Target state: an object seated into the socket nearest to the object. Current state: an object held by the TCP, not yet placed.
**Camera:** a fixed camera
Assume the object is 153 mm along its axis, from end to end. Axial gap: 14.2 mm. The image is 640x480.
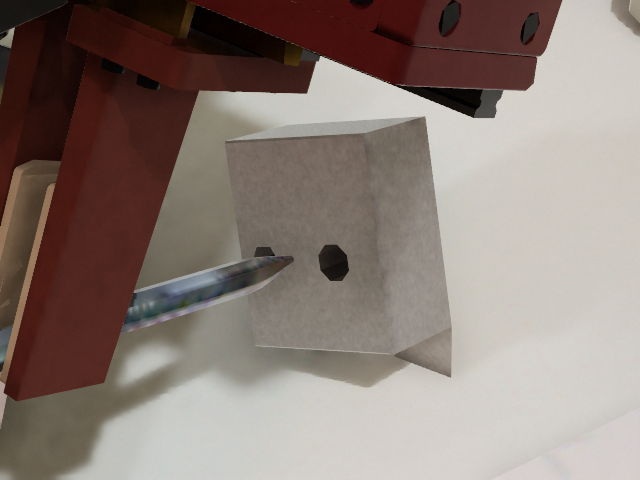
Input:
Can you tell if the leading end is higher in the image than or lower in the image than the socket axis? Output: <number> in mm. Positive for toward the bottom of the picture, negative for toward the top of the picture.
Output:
-4.3
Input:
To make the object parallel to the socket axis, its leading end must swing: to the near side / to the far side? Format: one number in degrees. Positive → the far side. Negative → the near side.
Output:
0
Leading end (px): (292, 258)
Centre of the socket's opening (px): (333, 262)
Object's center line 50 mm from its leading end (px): (139, 314)
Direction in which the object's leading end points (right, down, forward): [0.61, -0.22, 0.76]
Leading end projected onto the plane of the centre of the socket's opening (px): (329, 245)
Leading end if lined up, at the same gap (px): (296, 277)
